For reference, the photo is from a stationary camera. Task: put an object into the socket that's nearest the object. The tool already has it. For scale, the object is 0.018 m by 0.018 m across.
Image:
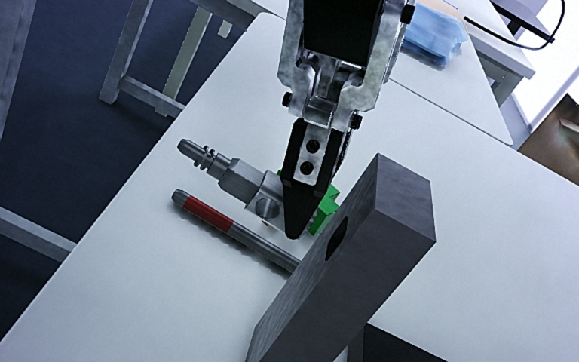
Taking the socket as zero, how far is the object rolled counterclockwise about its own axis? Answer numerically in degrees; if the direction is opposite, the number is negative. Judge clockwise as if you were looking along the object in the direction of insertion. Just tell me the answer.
-1
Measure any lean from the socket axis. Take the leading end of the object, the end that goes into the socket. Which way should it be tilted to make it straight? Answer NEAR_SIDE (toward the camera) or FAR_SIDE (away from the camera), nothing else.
NEAR_SIDE
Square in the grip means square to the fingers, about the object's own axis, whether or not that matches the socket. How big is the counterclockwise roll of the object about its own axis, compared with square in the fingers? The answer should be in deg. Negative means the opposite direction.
-1
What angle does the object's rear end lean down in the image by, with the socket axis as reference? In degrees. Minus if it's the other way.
-3
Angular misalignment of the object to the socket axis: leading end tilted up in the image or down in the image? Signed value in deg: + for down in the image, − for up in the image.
3
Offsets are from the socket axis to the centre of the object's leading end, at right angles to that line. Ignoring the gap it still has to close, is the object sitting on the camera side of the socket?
No
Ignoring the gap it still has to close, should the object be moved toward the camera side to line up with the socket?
Yes
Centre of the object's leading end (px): [308, 220]
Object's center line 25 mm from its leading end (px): [263, 193]
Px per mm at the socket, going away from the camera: 0.5
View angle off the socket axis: 77°
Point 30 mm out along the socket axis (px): [277, 207]
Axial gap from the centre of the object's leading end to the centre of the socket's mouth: 12.5 mm
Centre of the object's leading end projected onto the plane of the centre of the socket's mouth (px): [331, 233]
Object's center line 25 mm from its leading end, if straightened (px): [261, 196]
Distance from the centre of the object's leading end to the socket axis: 14.3 mm
